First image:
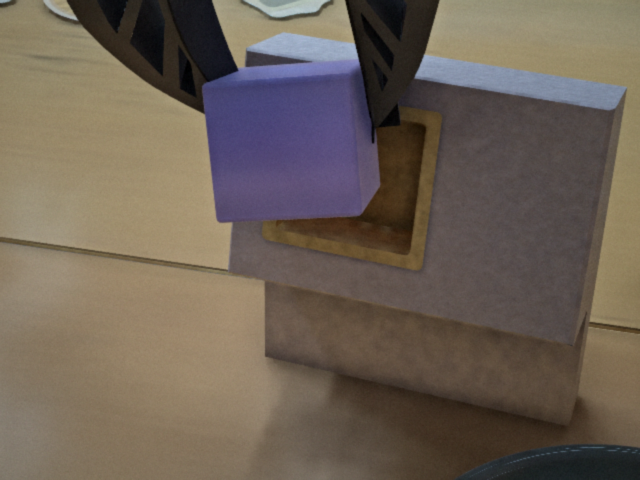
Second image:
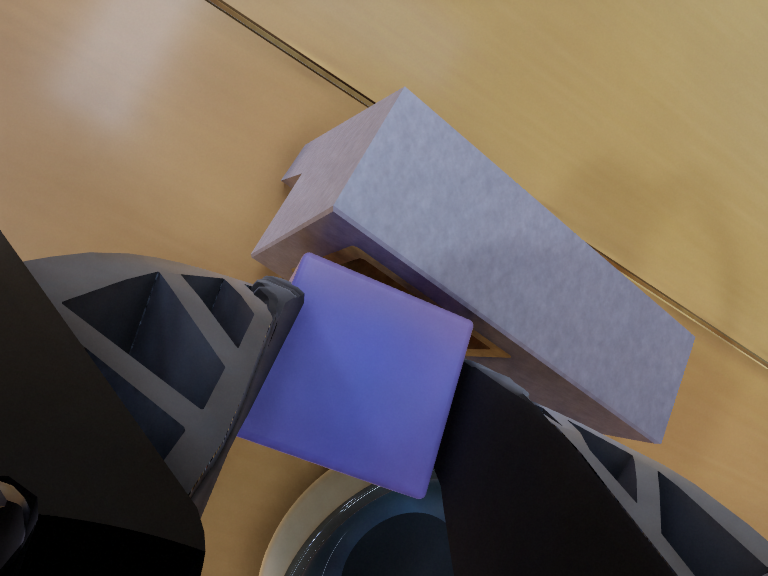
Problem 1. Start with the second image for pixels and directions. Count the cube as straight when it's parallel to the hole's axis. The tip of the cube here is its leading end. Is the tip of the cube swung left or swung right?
It's swung left.
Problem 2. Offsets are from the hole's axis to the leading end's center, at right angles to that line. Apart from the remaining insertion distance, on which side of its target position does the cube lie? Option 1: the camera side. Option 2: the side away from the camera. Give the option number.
1
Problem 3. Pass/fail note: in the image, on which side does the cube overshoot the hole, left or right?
Left
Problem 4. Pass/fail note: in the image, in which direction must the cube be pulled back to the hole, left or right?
Right
